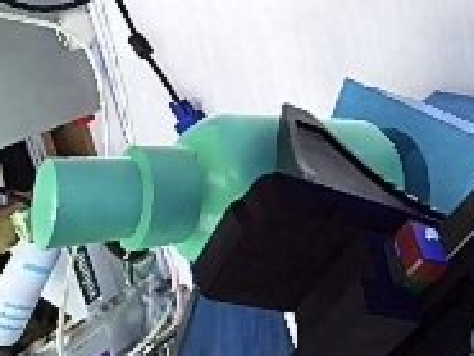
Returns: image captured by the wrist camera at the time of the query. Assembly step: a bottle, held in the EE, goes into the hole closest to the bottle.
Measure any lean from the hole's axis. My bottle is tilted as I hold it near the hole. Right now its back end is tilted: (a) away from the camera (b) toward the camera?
b
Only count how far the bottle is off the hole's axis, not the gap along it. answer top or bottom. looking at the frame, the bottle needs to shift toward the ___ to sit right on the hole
bottom
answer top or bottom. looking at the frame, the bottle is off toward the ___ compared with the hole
top
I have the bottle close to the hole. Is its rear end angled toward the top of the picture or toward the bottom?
Bottom
